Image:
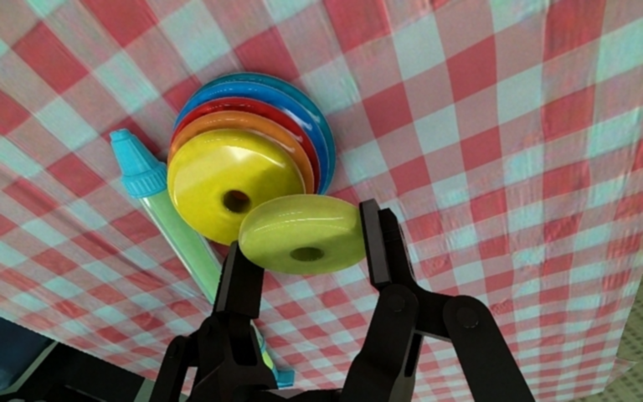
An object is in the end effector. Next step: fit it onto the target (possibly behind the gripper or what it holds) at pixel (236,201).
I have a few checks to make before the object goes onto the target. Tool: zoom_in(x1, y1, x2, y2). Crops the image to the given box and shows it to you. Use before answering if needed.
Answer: zoom_in(70, 0, 470, 400)
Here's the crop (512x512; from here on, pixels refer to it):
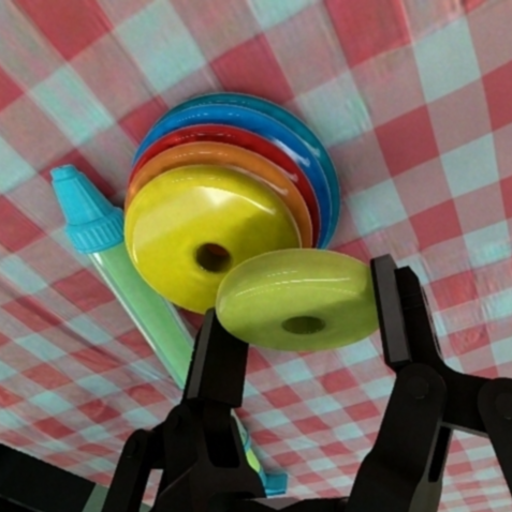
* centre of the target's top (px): [212, 258]
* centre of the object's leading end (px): [303, 293]
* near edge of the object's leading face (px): [331, 247]
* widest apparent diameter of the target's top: 175 px
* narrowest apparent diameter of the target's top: 133 px
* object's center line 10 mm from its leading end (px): [303, 315]
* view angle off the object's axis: 60°
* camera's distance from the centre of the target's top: 14.3 cm
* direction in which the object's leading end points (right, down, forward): [-0.03, -0.80, 0.60]
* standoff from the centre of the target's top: 14.8 mm
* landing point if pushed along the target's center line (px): [304, 271]
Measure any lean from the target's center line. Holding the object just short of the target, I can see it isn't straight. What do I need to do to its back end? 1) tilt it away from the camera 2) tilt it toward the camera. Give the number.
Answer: 2
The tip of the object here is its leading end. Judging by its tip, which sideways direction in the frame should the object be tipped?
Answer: Right
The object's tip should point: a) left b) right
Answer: b
